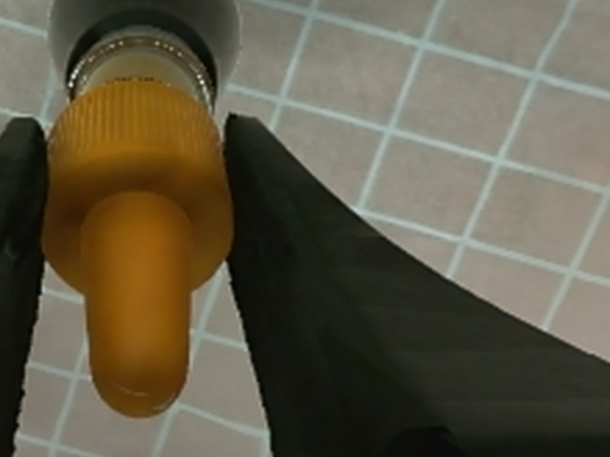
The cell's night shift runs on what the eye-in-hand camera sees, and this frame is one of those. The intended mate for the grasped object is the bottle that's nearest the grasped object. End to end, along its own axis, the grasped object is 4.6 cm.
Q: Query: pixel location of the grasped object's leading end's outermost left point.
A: x=46, y=151
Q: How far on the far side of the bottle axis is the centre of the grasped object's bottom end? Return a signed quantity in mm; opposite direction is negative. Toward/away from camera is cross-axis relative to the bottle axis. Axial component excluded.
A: 0.2
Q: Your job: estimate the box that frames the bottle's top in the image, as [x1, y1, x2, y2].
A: [68, 77, 205, 204]
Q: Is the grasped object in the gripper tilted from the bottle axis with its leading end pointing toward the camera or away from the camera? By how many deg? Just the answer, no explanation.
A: toward, 8 degrees
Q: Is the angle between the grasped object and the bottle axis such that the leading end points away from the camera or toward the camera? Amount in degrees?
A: toward, 8 degrees
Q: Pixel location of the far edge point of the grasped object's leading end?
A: x=128, y=227
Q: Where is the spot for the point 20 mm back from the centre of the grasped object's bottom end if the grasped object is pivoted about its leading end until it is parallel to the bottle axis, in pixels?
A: x=129, y=220
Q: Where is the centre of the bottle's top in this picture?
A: x=136, y=142
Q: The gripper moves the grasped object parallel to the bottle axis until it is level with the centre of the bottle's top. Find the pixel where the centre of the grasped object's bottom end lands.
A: x=135, y=143
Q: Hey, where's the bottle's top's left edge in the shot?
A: x=67, y=136
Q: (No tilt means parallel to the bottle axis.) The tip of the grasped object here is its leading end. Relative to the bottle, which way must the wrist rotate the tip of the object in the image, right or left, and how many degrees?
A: Right, 4 degrees
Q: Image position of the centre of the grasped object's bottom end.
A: x=134, y=155
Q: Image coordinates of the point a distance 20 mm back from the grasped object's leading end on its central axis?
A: x=137, y=237
